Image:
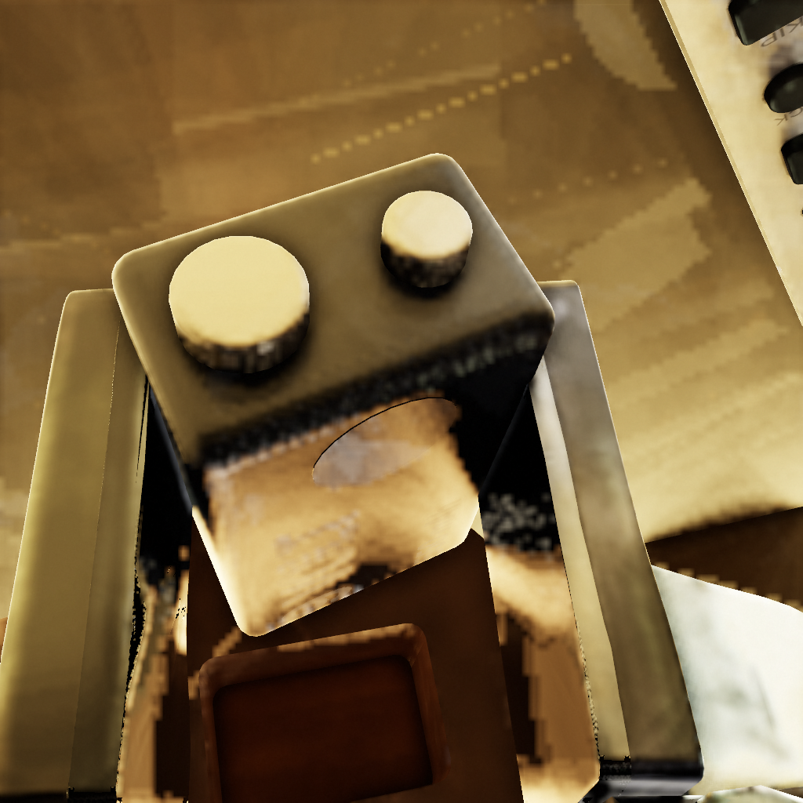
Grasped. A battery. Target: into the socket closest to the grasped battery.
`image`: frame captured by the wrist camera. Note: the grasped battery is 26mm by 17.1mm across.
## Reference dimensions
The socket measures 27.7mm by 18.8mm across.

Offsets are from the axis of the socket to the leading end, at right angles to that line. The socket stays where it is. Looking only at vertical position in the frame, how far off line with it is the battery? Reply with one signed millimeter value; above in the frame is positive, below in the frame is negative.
+17.4 mm
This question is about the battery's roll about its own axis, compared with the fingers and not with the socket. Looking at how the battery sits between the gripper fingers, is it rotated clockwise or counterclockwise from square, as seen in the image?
Counterclockwise
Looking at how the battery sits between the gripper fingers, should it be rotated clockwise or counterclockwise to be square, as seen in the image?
Clockwise
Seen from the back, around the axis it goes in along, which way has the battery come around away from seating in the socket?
Counterclockwise
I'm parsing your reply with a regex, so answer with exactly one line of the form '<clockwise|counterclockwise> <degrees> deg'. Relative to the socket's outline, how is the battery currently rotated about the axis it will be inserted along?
counterclockwise 15 deg
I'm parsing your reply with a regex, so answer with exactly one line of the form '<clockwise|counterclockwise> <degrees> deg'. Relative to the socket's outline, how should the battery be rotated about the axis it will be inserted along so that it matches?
clockwise 15 deg
